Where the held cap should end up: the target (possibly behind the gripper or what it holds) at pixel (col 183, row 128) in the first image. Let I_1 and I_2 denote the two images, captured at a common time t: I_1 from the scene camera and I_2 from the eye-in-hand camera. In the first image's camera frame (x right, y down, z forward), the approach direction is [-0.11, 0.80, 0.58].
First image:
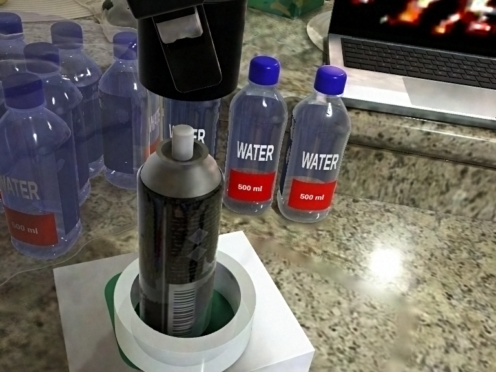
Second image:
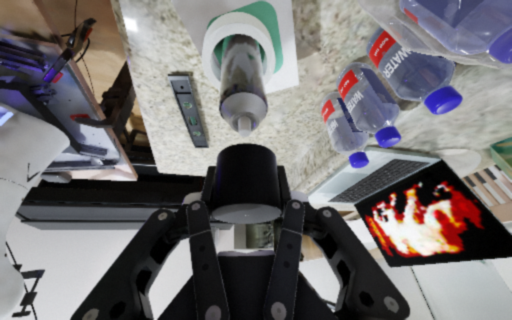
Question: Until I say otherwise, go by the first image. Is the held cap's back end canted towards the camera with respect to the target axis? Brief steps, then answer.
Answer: If it were straight, the held cap would be seen about 66° from end-on
It's seen about 64° from end-on
Its back end leans 66 - 64 = 2° towards the camera, so its leading end points away from the camera
=> Yes
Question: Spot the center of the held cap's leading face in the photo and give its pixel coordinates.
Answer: (188, 77)
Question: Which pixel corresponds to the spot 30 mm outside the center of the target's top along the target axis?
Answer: (185, 78)
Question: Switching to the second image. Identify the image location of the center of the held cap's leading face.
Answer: (246, 161)
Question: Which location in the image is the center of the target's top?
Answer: (244, 133)
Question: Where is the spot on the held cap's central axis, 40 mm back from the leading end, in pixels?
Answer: (247, 205)
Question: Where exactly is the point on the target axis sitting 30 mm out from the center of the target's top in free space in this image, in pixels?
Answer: (245, 160)
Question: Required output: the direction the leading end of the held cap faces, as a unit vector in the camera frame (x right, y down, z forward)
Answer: [-0.03, -0.84, 0.54]
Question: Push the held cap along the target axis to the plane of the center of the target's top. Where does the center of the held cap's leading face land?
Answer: (245, 134)
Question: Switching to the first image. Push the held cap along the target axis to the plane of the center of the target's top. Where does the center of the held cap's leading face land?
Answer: (186, 128)
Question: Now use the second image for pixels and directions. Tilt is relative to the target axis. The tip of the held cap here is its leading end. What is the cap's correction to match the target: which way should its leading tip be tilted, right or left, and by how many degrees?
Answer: Left, 2 degrees
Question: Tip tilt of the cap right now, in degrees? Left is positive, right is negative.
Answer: -2°
